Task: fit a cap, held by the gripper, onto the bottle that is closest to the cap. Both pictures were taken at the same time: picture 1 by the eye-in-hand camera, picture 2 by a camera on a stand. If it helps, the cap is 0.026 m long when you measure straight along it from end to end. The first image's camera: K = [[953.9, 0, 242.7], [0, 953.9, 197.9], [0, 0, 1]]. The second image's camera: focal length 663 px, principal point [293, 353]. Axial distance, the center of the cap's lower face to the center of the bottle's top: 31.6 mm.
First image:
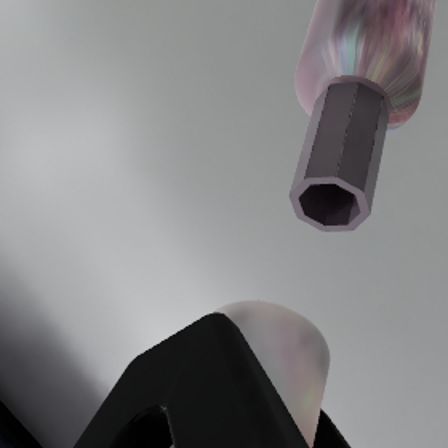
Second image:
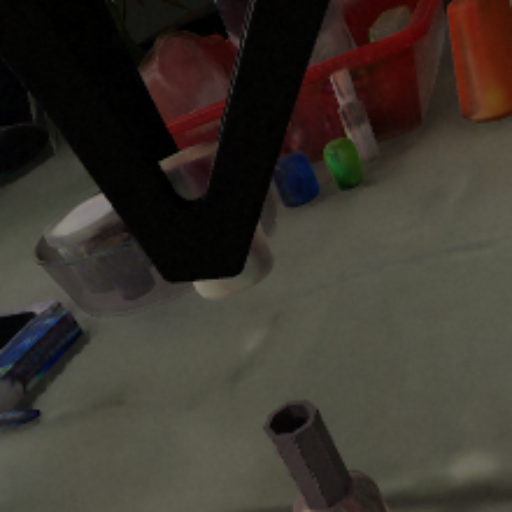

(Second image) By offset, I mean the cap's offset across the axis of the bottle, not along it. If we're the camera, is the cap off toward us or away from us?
away from us
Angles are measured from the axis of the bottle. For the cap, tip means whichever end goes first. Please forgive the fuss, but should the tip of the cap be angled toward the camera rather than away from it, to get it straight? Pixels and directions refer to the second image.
No
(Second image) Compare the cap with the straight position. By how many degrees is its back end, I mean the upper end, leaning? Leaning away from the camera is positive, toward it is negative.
+2°
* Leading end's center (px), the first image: [267, 340]
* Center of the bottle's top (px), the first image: [329, 205]
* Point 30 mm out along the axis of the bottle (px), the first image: [291, 366]
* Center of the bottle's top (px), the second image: [289, 418]
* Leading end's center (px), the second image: [237, 279]
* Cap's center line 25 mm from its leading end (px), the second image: [185, 162]
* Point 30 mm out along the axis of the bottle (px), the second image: [231, 307]
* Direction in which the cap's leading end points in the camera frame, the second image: [0.35, 0.81, 0.48]
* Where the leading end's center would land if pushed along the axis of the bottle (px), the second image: [296, 395]
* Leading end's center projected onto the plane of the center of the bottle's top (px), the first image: [311, 168]
